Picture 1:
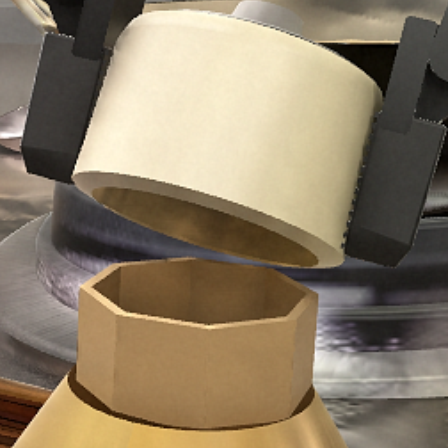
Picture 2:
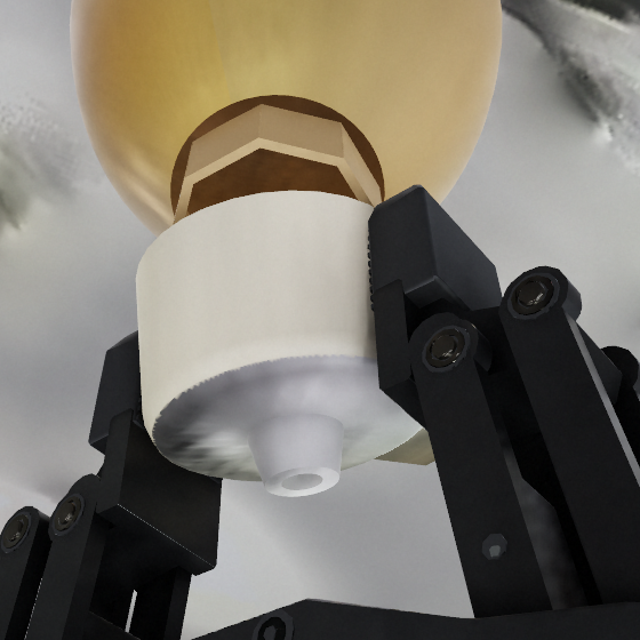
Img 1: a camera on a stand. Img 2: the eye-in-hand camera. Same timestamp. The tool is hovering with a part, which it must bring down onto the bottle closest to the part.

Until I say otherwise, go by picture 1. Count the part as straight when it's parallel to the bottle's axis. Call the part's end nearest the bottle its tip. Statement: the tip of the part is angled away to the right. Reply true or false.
false

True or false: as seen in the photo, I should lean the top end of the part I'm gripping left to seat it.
True

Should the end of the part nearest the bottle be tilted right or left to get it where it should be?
right

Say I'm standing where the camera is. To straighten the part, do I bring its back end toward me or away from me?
Toward
